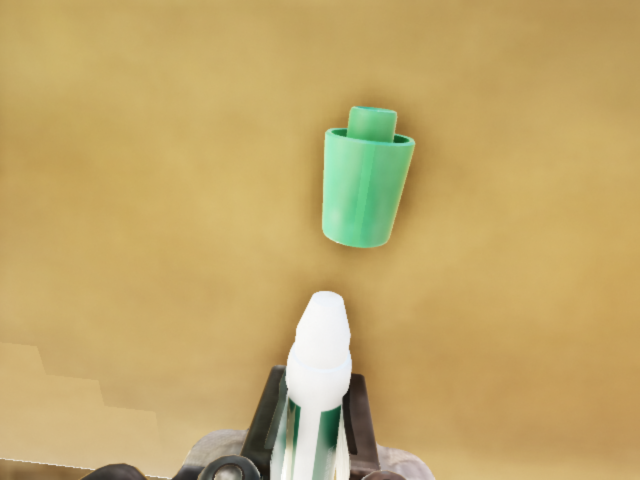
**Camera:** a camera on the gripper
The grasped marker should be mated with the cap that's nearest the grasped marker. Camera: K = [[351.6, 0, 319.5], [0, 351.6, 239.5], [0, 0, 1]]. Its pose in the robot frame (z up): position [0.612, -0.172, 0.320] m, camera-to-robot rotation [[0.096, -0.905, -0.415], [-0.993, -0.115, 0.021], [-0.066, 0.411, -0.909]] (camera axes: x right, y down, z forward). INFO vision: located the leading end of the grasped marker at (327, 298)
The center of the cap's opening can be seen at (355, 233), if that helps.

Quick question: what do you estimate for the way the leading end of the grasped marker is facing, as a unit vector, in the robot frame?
[1.00, 0.00, -0.07]
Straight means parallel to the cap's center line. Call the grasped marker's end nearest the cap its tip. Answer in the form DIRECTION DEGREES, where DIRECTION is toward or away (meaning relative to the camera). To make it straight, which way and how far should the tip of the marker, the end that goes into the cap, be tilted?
toward 4
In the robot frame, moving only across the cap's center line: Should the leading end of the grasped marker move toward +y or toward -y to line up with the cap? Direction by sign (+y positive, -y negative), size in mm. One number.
-4.7
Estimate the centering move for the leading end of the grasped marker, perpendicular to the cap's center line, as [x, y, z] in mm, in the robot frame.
[0.0, -4.7, -2.3]
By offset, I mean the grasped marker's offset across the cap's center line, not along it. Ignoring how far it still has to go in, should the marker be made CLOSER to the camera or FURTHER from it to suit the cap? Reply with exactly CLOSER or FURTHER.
FURTHER
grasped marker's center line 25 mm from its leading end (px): (317, 376)
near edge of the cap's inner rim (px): (354, 245)
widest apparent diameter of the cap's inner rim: 61 px
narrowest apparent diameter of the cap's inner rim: 24 px
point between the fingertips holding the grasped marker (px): (315, 396)
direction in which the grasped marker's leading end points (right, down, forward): [0.10, -0.93, -0.35]
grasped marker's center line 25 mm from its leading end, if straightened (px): (318, 372)
